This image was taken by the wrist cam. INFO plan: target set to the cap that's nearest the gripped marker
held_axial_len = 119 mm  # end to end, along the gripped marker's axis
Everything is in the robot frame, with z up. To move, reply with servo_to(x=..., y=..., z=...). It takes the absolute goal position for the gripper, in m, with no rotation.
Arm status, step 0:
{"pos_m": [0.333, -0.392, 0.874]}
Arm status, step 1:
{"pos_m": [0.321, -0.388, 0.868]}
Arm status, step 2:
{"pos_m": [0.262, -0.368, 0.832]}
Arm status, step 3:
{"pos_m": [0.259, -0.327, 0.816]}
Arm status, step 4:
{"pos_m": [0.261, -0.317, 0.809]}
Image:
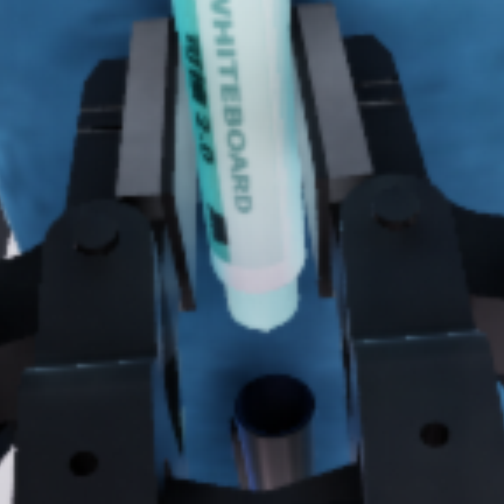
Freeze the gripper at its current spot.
servo_to(x=0.261, y=-0.317, z=0.809)
